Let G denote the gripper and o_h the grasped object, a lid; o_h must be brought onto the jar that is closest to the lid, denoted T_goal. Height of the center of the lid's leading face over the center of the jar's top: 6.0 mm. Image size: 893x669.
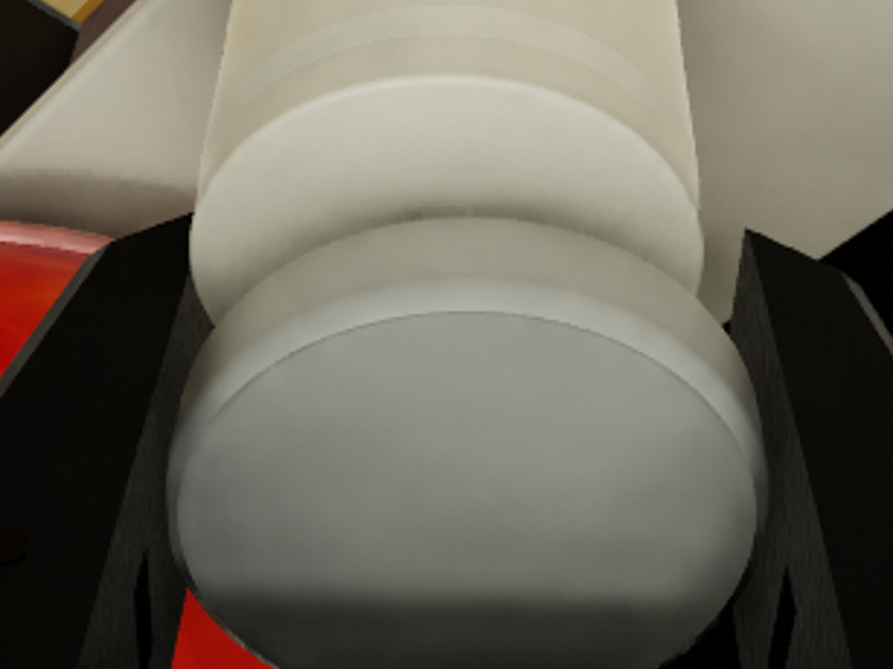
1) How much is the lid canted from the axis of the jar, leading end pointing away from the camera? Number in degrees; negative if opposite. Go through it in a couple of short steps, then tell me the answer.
If it were straight, the lid would be seen about 54° from end-on
It's seen about 46° from end-on
Its tail end leans 54 - 46 = 8° closer to the camera, so its leading end points farther from the camera
Final answer: 8
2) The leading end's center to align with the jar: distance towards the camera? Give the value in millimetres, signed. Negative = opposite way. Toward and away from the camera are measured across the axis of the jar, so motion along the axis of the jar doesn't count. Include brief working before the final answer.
Leading end at [470, 441], jar at [447, 272]
Gap along the axis ≈ 6.0 mm
Pushed straight on, it lands at [471, 379]
Its miss has a component of 106.7 px farther from the camera
Scale that way ≈ 8.41 px/mm
Offset = 106.7 / 8.41 = 12.7 mm
Final answer: 12.7
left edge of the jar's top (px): [186, 268]
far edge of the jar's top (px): [445, 433]
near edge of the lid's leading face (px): [477, 212]
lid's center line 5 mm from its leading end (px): [469, 491]
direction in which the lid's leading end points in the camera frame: [-0.02, -0.49, 0.87]
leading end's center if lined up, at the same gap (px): [445, 334]
